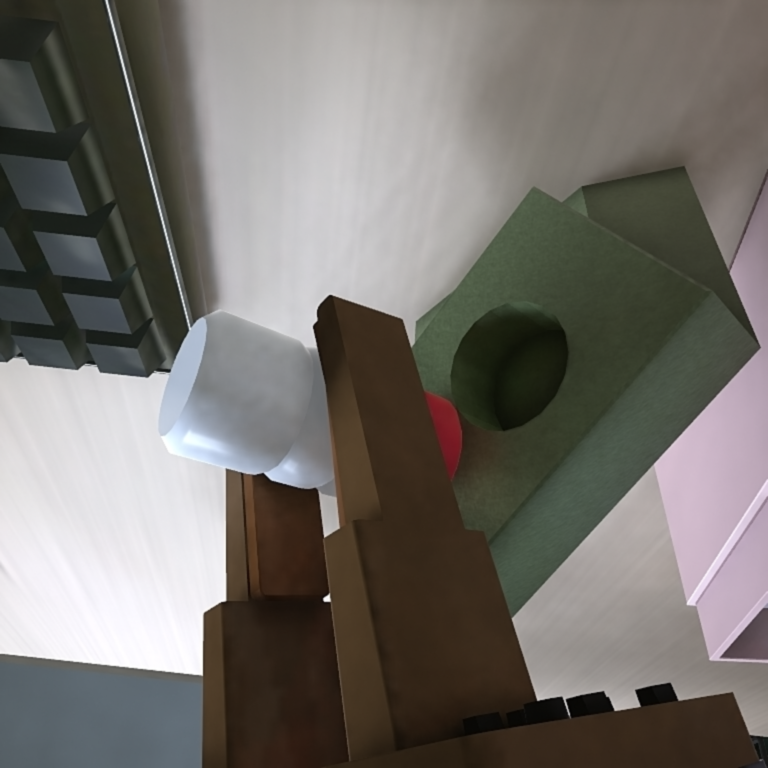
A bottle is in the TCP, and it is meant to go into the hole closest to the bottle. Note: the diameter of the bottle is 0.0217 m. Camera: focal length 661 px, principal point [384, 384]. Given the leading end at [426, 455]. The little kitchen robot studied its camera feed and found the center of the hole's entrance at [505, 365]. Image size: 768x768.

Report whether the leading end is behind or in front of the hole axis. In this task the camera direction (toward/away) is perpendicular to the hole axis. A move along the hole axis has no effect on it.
Behind
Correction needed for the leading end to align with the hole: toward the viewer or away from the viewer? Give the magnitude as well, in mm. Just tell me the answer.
4.5 mm toward
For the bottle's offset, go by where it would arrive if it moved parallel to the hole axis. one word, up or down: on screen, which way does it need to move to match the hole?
up
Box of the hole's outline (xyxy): [450, 302, 567, 430]
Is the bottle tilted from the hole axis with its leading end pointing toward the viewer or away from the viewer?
Toward
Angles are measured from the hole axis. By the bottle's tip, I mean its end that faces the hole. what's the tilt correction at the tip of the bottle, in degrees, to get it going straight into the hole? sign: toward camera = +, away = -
-16°
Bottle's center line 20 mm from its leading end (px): [327, 423]
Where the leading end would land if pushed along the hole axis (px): [440, 460]
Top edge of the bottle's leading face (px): [449, 399]
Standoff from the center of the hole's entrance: 4.0 mm
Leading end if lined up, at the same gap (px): [492, 357]
